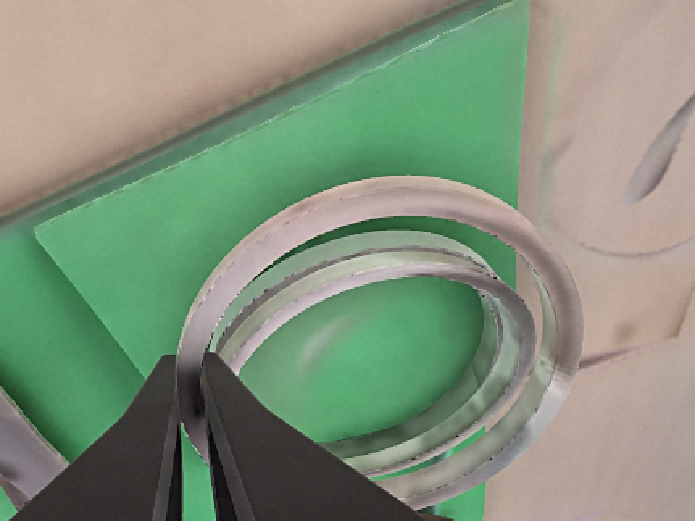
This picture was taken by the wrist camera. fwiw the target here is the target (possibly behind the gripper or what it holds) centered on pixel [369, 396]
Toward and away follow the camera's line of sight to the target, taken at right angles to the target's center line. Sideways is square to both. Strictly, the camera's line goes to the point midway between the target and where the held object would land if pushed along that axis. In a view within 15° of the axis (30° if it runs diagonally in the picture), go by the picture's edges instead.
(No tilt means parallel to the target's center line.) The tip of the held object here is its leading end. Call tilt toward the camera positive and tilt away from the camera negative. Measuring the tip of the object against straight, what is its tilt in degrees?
-9°
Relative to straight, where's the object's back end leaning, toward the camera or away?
It's leaning toward the camera.
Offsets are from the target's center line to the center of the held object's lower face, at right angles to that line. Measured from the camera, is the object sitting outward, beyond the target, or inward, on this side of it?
Inward
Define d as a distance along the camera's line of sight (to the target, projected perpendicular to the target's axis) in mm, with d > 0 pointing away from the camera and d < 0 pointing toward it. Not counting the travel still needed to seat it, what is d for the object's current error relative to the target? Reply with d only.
-23
